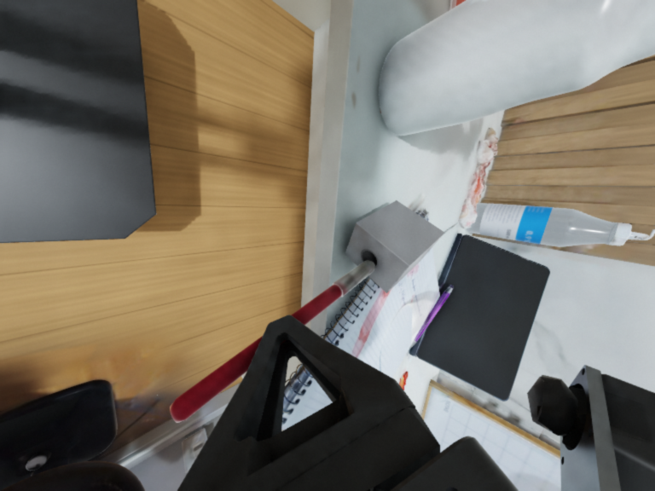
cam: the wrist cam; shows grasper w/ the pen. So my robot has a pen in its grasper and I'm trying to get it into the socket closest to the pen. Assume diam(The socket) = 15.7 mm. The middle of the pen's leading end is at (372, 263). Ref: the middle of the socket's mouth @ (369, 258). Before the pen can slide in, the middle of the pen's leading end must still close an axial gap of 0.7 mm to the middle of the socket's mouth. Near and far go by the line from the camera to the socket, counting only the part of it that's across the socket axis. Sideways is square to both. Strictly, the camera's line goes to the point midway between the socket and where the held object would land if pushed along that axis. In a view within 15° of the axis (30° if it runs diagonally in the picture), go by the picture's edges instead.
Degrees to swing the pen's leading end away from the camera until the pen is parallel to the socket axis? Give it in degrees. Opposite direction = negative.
0
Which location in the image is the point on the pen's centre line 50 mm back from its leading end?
(328, 296)
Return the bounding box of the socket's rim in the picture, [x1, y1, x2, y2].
[361, 250, 377, 267]
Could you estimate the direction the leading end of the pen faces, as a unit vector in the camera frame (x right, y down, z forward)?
[0.74, -0.42, 0.53]
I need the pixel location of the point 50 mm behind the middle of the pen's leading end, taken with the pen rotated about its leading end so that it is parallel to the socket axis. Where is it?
(328, 297)
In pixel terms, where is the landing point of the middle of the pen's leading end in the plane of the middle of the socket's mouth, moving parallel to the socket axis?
(372, 263)
